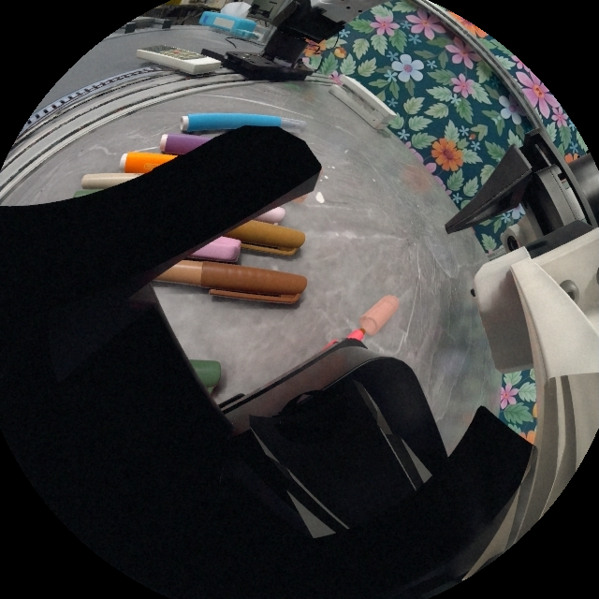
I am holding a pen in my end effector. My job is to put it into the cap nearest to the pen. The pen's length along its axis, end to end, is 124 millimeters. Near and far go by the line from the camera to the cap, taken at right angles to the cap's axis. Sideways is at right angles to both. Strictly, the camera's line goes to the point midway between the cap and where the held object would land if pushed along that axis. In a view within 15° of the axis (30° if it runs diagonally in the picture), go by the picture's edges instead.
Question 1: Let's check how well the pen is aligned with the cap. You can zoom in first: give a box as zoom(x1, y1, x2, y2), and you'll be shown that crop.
zoom(320, 280, 420, 380)
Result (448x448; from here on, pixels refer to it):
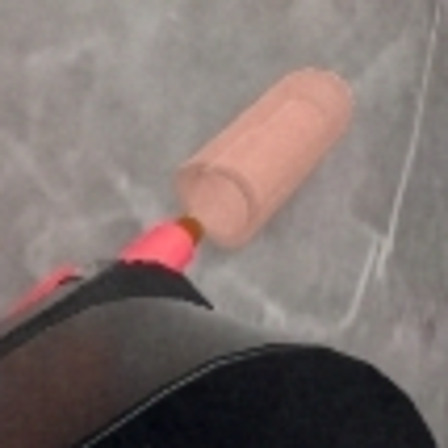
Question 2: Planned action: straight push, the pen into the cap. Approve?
No. Swing the pen's rear end 4° farther from the camera, pivoting on its leading end. Move the pen 1.6 mm closer to the camera. Then guide it straight in.
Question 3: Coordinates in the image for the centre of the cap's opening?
[217, 203]
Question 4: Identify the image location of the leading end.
[199, 221]
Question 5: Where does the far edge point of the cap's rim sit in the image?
[200, 220]
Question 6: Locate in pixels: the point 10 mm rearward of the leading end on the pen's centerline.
[165, 255]
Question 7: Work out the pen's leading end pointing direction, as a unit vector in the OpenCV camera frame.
[0.68, -0.39, 0.62]
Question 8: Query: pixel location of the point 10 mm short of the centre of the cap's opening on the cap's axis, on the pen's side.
[182, 237]
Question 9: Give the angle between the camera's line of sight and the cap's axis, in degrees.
46
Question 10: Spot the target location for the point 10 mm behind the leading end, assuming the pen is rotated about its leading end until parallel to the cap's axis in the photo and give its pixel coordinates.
[162, 256]
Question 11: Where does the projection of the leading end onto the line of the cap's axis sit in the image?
[204, 216]
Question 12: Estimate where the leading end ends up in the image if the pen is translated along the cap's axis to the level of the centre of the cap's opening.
[212, 209]
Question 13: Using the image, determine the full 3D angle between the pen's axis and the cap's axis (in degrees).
4
